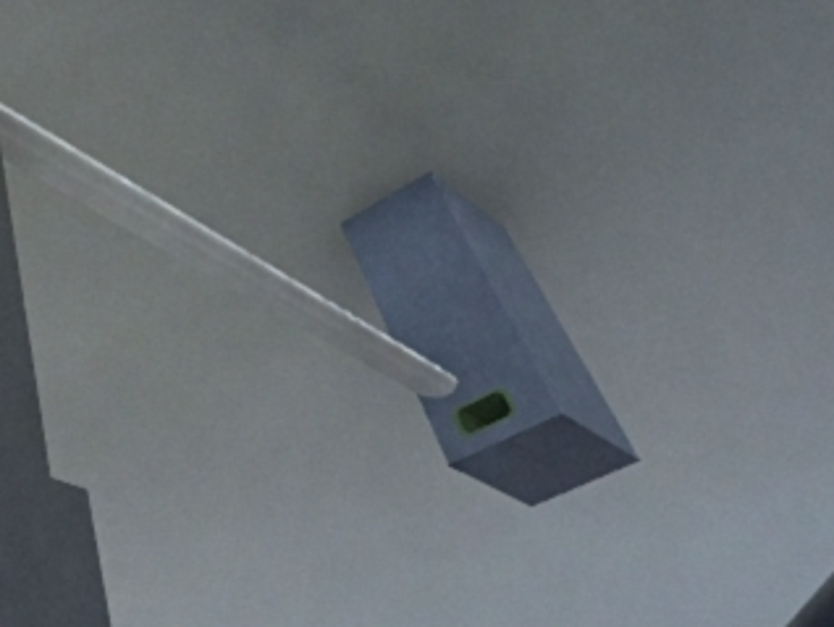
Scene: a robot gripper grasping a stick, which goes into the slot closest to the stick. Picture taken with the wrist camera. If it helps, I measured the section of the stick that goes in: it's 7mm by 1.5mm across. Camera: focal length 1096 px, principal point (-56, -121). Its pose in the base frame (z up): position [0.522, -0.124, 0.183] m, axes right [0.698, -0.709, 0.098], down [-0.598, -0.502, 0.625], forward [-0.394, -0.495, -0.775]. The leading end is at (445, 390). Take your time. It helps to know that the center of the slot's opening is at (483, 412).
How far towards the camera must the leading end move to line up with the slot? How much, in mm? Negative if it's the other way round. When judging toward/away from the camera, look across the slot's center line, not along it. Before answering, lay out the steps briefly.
Leading end at (445, 390), slot at (483, 412)
Gap along the axis ≈ 24.5 mm
Pushed straight in, it lands at (508, 425)
Its miss has a component of 28.1 px towards the camera
Scale that way ≈ 5.67 px/mm
Offset = 28.1 / 5.67 = 5.0 mm
So: -5.0
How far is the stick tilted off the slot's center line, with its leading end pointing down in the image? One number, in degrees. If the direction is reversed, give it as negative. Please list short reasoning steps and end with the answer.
Leading end at (445, 390)
50 mm back along its center line: (288, 298)
If it were straight, that would be at (289, 303)
The difference has a component of 3.3 px up in the image
At about 6.57 px/mm, that's 3.3 / 6.57 = 0.5 mm
Its back end leans asin(0.5 / 50) = 1° that way, so its leading end points down in the image
So: +1
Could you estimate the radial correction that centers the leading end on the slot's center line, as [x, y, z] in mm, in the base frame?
[-3.2, 0.0, -3.8]
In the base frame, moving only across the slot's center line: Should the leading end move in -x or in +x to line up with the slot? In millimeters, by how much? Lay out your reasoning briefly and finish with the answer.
Move down in the image ≈ 0.0 mm, along [-0.78, 0.00, 0.63]
Move away from the camera ≈ 5.0 mm, along [-0.63, 0.00, -0.78]
x: 0.0 × -0.78 + 5.0 × -0.63 = -3.2 mm
So: 3.2 mm -x
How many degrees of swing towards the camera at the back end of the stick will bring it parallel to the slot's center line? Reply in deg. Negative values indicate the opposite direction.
+1
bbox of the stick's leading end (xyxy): [430, 382, 460, 399]
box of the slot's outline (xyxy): [458, 392, 509, 432]
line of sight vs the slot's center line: 27°
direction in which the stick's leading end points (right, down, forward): [0.71, 0.51, 0.48]
